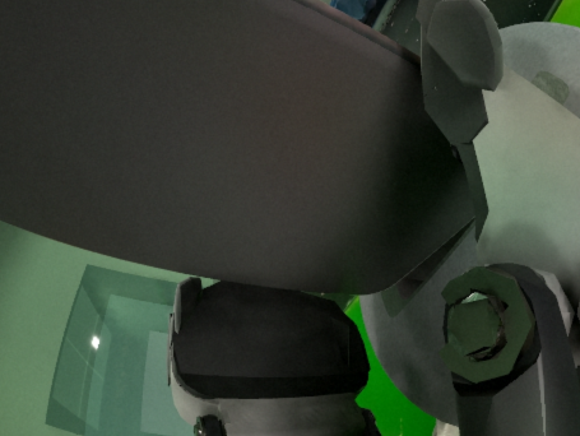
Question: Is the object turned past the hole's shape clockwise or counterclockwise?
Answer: clockwise
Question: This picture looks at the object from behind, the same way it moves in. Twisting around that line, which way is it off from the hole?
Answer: Clockwise.
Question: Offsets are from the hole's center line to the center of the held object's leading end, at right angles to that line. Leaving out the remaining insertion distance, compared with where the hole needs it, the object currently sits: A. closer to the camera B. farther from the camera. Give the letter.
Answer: B
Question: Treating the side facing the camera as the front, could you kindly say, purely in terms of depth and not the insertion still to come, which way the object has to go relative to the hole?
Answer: Toward the front
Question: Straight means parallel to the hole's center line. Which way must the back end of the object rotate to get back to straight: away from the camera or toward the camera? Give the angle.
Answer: Away from the camera, 6°
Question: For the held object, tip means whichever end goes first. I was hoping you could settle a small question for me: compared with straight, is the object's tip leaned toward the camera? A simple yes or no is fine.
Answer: No
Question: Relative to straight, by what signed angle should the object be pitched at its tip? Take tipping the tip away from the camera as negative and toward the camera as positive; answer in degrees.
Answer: +6°
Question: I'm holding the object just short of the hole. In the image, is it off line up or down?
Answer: down
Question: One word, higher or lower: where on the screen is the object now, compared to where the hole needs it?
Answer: lower
